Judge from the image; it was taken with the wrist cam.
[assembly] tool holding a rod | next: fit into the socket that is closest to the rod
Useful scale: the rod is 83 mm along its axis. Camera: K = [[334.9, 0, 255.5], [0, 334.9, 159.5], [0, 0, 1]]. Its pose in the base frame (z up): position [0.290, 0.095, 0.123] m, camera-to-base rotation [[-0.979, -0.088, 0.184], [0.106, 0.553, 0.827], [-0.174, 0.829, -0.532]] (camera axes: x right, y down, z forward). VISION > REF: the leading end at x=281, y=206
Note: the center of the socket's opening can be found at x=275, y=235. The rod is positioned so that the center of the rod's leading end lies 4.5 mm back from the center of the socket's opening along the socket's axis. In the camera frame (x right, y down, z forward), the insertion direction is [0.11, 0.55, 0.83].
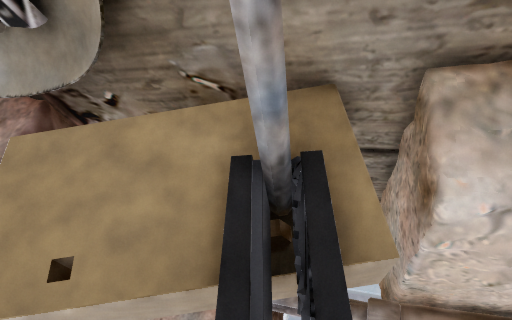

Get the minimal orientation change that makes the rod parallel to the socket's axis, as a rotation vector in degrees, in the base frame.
[-1, 0, -1]
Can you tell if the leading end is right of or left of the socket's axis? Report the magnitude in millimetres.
right, 3.6 mm
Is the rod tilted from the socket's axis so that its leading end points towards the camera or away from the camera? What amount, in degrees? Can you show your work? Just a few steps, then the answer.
Leading end at x=281, y=206
50 mm back along its center line: x=269, y=111
If it were straight, that would be at x=272, y=113
The difference has a component of 2.5 px away from the camera
At about 3.17 px/mm, that's 2.5 / 3.17 = 0.8 mm
Its back end leans asin(0.8 / 50) = 1° that way, so its leading end points towards the camera
=> towards, 1°
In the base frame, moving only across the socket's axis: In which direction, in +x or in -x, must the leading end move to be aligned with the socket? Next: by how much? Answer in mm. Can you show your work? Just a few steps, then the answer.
Move right ≈ -3.6 mm, along [-0.97, 0.00, -0.25]
Move away from the camera ≈ -8.9 mm, along [0.25, 0.00, -0.97]
x: -3.6 × -0.97 + -8.9 × 0.25 = 1.3 mm
=> +x, 1.3 mm
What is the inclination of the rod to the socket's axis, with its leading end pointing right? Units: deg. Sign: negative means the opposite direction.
1
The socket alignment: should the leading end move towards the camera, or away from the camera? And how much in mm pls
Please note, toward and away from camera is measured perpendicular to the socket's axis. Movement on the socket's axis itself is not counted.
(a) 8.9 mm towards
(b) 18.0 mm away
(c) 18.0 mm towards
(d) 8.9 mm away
a
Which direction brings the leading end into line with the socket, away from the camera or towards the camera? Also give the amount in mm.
towards, 8.9 mm
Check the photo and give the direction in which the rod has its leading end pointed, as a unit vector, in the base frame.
[-0.02, 1.00, 0.01]
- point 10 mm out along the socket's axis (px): x=273, y=224
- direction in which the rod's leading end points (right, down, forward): [0.12, 0.56, 0.82]
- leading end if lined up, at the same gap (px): x=274, y=230
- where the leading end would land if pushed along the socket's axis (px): x=281, y=211
